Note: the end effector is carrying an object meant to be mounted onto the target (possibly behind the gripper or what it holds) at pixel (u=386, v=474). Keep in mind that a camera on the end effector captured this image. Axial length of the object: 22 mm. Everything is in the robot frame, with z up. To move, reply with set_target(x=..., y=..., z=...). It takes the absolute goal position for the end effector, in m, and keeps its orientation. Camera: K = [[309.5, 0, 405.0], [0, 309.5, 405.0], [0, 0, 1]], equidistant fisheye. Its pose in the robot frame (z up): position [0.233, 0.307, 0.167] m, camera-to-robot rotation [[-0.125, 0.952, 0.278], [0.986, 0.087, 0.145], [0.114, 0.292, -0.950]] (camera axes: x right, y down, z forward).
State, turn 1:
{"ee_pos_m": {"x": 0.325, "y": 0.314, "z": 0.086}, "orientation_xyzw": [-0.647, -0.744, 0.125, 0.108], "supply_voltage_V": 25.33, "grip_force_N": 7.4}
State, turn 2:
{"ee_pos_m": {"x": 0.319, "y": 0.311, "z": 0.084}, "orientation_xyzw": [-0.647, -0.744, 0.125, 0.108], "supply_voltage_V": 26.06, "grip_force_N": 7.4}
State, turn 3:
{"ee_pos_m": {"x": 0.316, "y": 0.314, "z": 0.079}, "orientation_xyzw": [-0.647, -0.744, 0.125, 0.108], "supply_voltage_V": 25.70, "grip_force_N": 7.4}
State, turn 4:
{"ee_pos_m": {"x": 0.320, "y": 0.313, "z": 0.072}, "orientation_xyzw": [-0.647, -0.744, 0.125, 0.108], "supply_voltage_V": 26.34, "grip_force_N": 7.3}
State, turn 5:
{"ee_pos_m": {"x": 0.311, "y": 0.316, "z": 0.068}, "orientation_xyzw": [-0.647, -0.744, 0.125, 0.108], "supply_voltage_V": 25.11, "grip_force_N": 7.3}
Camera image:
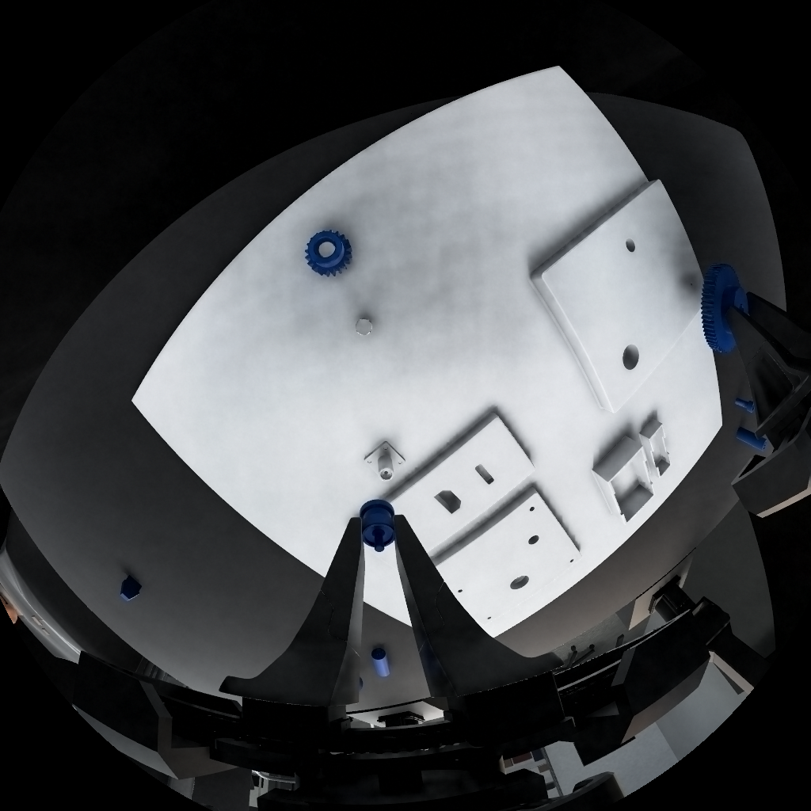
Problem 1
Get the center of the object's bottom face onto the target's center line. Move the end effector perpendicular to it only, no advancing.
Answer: set_target(x=0.313, y=0.322, z=0.068)
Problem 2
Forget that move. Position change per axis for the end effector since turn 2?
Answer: {"x": -0.008, "y": 0.005, "z": -0.016}
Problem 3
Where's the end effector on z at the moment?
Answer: 0.068 m
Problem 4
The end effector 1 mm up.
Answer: set_target(x=0.311, y=0.316, z=0.069)
